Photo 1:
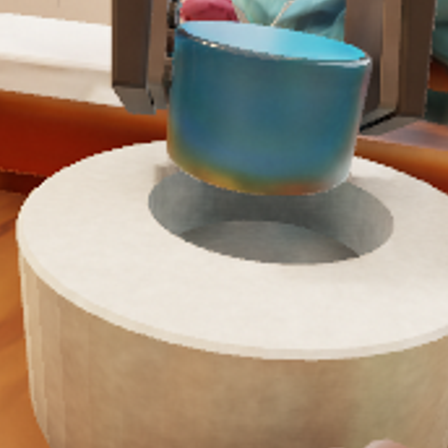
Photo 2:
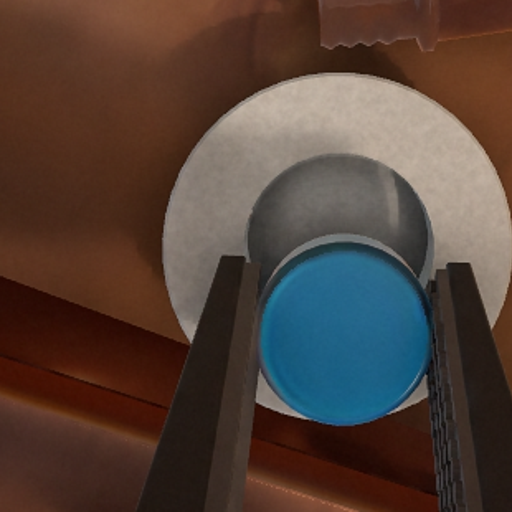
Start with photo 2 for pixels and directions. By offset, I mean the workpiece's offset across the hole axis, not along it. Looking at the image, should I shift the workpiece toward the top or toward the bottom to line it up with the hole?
Shift it toward the top of the image.
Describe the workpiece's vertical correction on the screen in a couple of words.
Move it up
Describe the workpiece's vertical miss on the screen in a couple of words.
Too far down
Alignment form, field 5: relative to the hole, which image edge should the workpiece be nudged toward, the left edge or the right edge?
Left edge
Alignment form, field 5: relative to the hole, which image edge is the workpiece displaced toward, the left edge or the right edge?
Right edge
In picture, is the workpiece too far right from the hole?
Yes
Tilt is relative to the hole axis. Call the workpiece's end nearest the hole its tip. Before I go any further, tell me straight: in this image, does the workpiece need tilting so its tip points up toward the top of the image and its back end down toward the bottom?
Yes
